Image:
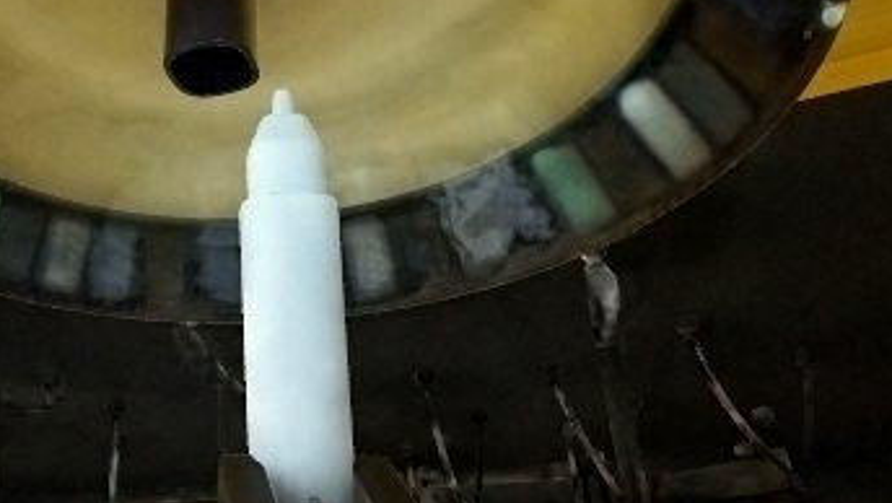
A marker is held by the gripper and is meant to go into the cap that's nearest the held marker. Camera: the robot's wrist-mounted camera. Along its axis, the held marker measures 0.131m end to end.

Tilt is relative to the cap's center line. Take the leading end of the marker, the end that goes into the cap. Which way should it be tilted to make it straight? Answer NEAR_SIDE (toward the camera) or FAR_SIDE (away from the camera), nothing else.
FAR_SIDE

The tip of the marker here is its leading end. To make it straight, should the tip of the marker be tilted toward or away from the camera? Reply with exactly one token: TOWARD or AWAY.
AWAY

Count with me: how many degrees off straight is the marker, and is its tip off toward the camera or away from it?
7 degrees, toward the camera.

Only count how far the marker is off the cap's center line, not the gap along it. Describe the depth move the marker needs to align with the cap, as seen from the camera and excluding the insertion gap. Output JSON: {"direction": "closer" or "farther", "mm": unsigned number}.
{"direction": "closer", "mm": 4}

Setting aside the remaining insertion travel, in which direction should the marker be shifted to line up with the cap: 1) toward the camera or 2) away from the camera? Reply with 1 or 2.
1

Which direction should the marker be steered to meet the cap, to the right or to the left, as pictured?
It should be steered to the left.

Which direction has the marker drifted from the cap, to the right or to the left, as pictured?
It has drifted to the right.
